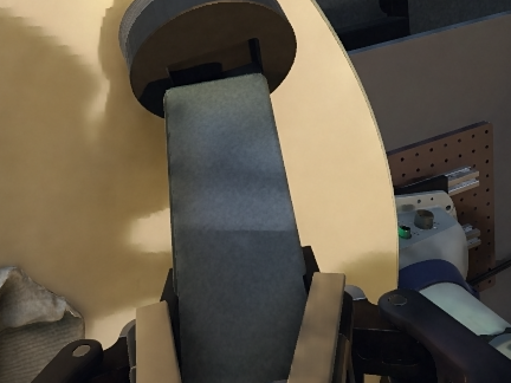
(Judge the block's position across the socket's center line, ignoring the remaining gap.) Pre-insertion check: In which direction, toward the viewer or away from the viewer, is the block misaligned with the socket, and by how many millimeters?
Toward the viewer, 7.8 mm
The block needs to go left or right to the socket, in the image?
Right
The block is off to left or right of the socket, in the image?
Left
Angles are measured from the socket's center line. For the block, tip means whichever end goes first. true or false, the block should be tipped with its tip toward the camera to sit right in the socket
false
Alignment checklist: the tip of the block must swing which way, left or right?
left
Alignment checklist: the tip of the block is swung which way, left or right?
right
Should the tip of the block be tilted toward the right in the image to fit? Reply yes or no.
no
